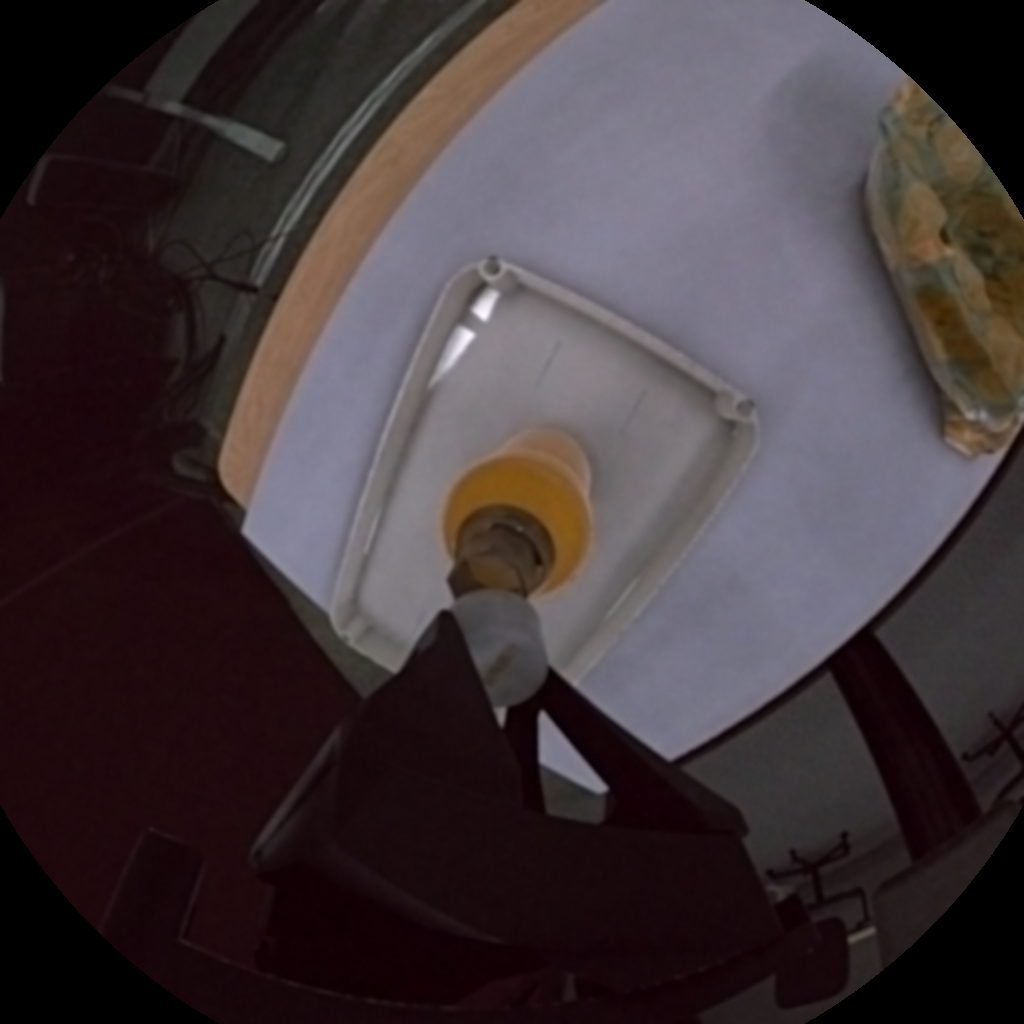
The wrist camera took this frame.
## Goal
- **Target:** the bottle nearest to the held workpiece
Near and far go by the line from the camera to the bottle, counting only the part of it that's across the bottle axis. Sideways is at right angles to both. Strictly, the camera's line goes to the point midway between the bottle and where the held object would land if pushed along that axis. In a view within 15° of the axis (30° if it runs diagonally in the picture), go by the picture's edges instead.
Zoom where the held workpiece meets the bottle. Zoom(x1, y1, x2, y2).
zoom(380, 520, 630, 770)
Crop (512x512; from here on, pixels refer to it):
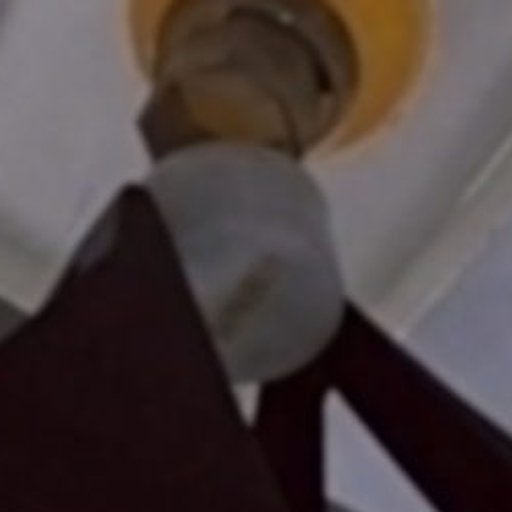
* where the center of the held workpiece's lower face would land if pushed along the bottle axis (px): (234, 210)
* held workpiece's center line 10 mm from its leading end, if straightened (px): (209, 271)
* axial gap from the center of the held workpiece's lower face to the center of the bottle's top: 5 mm
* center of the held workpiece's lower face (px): (227, 228)
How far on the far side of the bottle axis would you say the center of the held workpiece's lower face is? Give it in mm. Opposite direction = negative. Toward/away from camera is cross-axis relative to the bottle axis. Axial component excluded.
11
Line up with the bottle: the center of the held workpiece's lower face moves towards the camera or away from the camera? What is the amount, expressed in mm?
11 mm towards
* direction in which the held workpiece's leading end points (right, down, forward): [-0.08, -0.34, 0.94]
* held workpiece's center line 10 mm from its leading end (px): (229, 270)
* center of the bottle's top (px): (217, 139)
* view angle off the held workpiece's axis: 36 degrees
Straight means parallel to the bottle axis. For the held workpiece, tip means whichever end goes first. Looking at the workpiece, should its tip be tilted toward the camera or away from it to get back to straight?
toward
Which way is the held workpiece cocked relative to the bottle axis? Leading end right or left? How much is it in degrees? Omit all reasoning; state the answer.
15 degrees left
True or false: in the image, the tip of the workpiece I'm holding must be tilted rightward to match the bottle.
True
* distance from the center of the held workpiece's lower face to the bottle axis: 13 mm
